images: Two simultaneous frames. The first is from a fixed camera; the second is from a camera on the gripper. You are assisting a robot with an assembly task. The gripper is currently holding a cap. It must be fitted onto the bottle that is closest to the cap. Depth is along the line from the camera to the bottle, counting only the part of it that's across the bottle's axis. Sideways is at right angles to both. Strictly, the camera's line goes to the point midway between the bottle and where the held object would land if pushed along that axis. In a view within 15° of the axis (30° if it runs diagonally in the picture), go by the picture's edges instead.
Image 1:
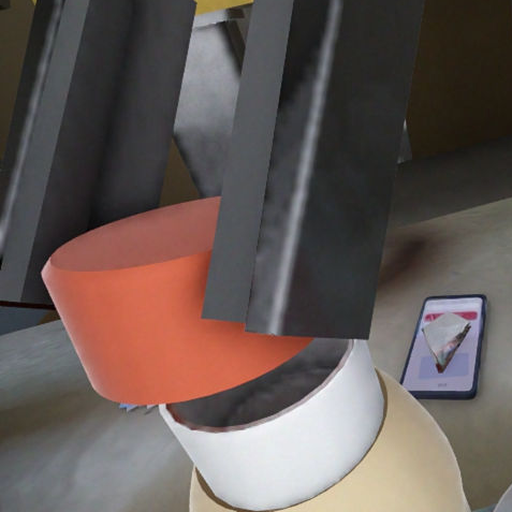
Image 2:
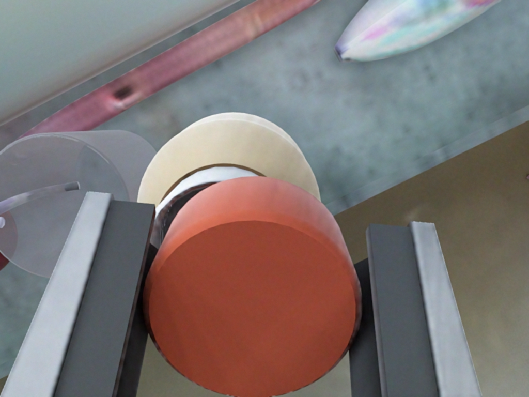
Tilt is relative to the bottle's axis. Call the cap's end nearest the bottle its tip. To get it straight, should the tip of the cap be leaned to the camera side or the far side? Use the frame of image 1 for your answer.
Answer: Lean it 4° to the far side.

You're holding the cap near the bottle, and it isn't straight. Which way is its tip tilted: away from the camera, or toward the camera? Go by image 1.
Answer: toward

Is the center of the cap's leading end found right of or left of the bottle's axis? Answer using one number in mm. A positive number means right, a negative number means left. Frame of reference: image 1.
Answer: -4.8

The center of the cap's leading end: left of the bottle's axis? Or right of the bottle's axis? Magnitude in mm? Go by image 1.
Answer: 4.8 mm left

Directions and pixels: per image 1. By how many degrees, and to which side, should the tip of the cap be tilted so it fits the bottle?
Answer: 8° to the right

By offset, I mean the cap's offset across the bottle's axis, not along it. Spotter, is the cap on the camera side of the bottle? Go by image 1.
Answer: No

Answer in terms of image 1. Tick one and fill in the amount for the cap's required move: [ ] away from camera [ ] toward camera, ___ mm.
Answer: Toward camera, 6.0 mm
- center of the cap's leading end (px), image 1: (218, 329)
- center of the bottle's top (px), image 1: (262, 352)
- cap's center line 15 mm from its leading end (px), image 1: (194, 252)
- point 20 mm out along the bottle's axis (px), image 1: (217, 257)
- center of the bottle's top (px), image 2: (220, 254)
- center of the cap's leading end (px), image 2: (254, 263)
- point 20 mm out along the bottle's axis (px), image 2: (214, 288)
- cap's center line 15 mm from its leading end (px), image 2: (253, 300)
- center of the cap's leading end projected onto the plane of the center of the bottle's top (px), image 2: (254, 256)
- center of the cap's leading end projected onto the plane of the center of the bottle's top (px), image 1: (229, 349)
